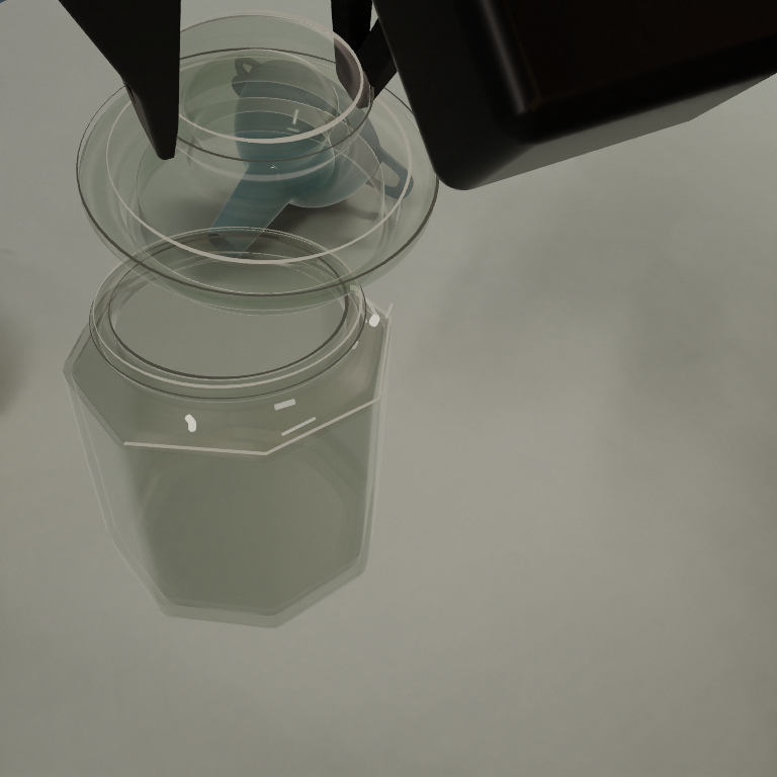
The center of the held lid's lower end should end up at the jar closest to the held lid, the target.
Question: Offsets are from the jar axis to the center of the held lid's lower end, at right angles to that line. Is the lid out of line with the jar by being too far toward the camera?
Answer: Yes
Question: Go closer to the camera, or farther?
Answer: Farther.
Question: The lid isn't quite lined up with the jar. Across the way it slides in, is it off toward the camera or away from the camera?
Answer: toward
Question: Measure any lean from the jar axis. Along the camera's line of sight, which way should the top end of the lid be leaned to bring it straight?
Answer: Away from the camera
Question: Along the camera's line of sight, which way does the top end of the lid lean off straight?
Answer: Toward the camera
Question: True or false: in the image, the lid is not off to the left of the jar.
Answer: True
